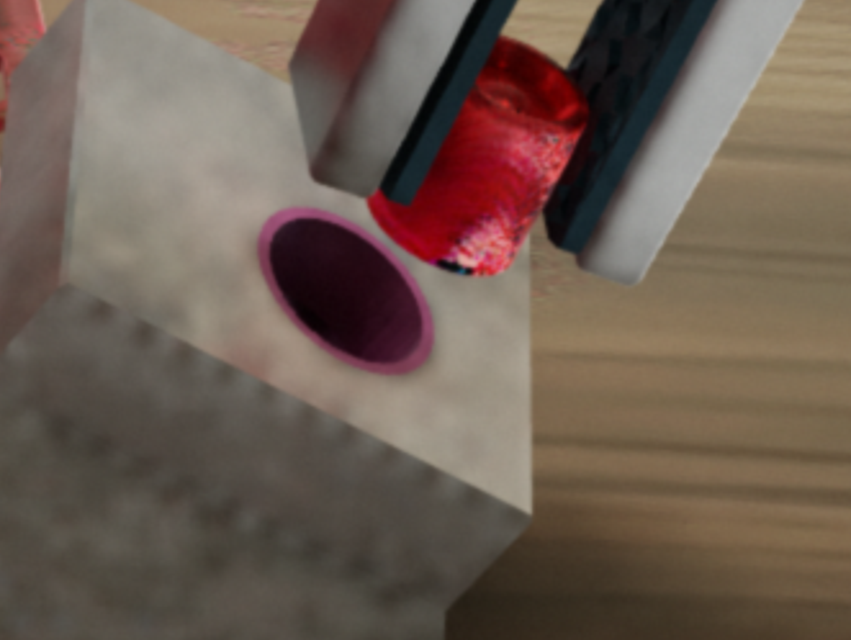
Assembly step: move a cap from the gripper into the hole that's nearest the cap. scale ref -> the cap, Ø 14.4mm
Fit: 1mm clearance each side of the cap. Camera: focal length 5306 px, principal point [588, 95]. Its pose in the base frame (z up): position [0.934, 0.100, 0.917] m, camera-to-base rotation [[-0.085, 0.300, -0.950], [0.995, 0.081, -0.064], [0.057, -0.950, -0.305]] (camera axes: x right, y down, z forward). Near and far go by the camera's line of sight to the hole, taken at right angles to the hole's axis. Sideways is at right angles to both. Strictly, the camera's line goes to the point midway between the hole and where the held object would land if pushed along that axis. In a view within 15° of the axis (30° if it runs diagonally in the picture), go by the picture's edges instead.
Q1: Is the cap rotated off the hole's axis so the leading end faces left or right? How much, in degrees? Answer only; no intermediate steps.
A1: 12 deg right

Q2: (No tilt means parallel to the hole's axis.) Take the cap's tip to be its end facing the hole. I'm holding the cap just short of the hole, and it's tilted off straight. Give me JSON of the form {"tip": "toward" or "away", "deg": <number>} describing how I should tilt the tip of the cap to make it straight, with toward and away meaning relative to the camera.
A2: {"tip": "away", "deg": 3}

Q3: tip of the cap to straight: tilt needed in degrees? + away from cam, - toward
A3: +3°

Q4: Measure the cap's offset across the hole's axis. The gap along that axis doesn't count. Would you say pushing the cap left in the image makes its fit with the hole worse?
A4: No

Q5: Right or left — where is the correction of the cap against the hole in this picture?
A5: Left

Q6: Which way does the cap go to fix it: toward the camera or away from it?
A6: Away from the camera, 3.5 mm.

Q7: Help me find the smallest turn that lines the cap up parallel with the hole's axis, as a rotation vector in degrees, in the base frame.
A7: [-11, 5, 0]

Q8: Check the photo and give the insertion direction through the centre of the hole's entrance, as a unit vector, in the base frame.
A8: [-0.25, -0.56, -0.79]

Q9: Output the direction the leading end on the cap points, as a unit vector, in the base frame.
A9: [-0.17, -0.40, -0.90]
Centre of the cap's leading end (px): [438, 224]
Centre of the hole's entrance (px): [346, 290]
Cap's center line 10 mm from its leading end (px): [487, 135]
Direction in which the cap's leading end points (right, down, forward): [-0.44, 0.77, 0.46]
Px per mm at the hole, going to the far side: 6.4
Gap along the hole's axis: 14.0 mm
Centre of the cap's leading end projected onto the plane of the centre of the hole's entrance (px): [348, 322]
